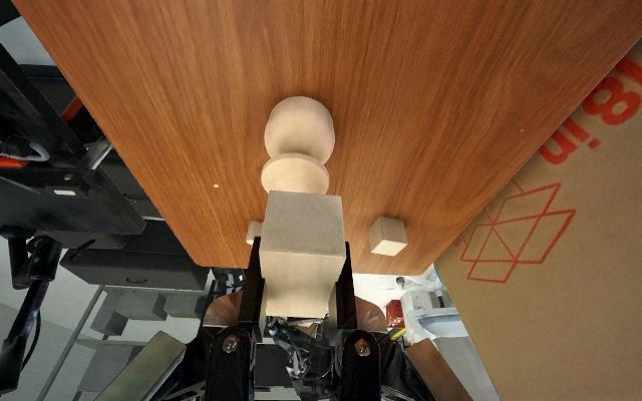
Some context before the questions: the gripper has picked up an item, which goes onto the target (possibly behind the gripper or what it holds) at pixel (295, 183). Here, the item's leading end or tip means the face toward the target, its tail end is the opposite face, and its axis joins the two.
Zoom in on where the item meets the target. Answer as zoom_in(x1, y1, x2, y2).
zoom_in(200, 80, 430, 310)
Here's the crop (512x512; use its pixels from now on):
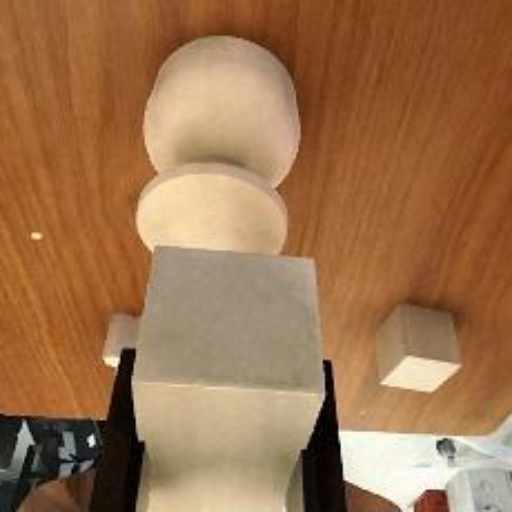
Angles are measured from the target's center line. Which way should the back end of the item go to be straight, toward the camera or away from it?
Away from the camera, by 3.7°.
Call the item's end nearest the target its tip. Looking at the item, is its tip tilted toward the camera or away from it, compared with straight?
away
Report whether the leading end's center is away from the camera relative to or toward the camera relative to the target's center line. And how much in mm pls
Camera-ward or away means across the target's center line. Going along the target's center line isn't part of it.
toward, 6 mm
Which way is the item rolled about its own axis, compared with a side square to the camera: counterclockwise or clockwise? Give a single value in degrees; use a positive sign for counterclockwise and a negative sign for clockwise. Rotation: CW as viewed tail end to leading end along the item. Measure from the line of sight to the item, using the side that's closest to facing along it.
-1.3
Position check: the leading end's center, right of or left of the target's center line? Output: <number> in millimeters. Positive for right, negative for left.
6
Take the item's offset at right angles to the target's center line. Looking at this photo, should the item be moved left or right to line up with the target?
It should be moved left.
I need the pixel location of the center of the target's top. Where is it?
(211, 230)
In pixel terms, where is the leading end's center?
(225, 345)
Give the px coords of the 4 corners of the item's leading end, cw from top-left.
(154, 243), (314, 256), (274, 416), (161, 409)
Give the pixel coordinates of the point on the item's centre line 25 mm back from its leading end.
(218, 454)
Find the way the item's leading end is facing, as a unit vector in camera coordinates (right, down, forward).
[0.00, -0.74, 0.67]
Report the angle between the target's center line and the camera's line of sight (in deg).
48.2°
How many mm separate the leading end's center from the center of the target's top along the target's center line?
39 mm
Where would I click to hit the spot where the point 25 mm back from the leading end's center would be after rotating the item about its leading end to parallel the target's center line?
(217, 457)
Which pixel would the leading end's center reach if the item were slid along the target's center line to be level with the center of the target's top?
(235, 217)
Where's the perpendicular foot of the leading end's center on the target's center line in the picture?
(198, 357)
